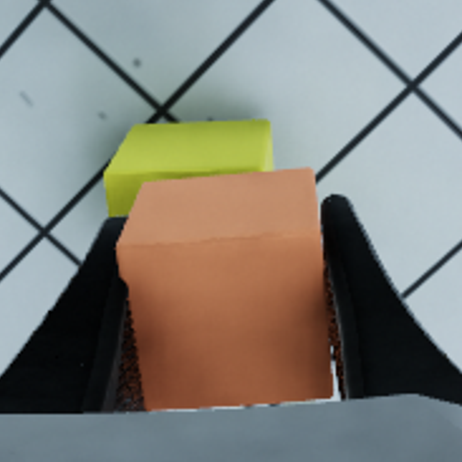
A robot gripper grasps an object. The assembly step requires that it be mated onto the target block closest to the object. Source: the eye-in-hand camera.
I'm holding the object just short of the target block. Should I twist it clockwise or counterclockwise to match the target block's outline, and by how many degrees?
Clockwise, 3 degrees.

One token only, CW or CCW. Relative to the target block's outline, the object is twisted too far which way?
CCW

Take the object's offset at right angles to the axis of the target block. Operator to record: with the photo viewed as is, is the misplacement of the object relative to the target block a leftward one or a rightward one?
Rightward

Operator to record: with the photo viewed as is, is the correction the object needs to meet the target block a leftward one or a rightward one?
Leftward

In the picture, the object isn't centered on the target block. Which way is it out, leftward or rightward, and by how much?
Rightward, 10 mm

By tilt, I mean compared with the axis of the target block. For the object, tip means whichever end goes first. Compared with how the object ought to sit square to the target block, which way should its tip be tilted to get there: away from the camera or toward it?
Toward it

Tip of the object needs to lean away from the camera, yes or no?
No

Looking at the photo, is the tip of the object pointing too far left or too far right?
It's pointing too far left.

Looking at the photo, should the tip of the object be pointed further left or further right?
It should be pointed further right.

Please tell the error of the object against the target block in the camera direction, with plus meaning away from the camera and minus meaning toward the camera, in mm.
-5 mm
